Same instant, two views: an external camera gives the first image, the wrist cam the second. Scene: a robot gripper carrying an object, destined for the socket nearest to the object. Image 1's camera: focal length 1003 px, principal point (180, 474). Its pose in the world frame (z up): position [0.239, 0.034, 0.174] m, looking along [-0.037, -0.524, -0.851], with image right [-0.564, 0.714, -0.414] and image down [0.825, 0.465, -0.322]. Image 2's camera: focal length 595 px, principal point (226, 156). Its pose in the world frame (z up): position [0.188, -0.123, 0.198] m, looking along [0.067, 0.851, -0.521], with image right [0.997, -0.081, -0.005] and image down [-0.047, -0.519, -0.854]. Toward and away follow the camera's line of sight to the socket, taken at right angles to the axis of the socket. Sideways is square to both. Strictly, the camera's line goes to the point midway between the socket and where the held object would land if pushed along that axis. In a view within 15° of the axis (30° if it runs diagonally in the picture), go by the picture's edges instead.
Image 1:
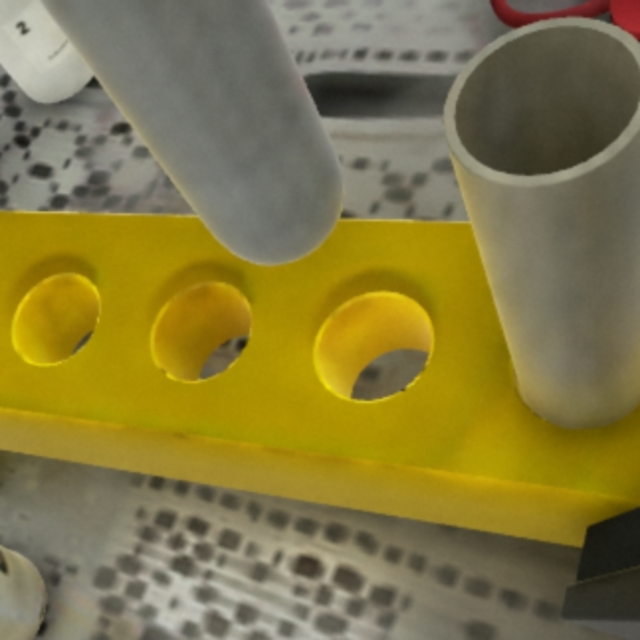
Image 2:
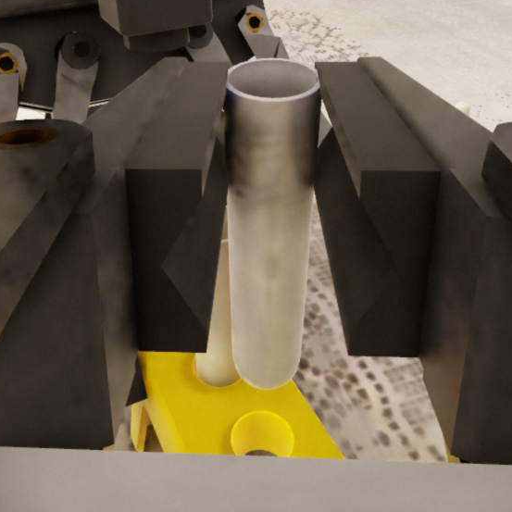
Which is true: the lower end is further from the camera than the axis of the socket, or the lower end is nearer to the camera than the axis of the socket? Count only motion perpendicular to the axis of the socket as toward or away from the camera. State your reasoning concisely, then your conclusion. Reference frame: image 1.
Image 1: lower end at (289, 221), socket at (372, 346)
Image 2: lower end at (266, 369), socket at (262, 438)
Let g be the gap along the axis, d the offset away from image 1's camera, and s the offset to the right in image 1
s ≈ -0.9 mm
In image 1 it looks 17.1 mm out along the axis: 0.5 g + 0.87 d + 0.01 s = 17.1
In image 2 it looks 14.9 mm out along the axis: 0.55 g - 0.79 d + 0.27 s = 14.9
Solving: g = 30.6 mm, d = 2.1 mm
Final answer: Further
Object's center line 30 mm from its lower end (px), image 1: (177, 32)
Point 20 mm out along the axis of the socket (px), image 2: (264, 390)
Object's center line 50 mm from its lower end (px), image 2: (270, 201)
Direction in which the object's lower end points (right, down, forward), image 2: [0.02, 0.84, 0.54]
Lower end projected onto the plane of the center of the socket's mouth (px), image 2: (262, 446)
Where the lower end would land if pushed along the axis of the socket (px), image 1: (359, 338)
